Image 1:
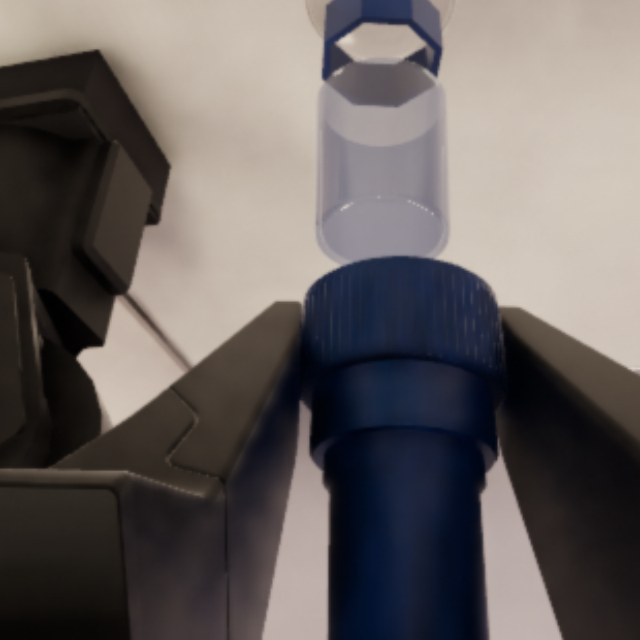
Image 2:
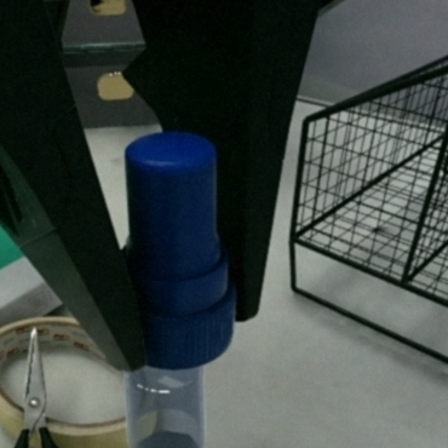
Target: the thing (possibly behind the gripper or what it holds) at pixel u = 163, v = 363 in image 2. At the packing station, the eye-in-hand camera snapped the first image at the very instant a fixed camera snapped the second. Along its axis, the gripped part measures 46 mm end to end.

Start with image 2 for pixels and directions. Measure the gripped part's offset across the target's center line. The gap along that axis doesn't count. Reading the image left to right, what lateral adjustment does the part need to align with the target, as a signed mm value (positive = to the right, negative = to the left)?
-3.3 mm
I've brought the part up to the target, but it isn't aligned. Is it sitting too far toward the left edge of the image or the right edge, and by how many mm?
The right edge, 3.3 mm
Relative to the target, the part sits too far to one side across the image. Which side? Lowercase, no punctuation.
right
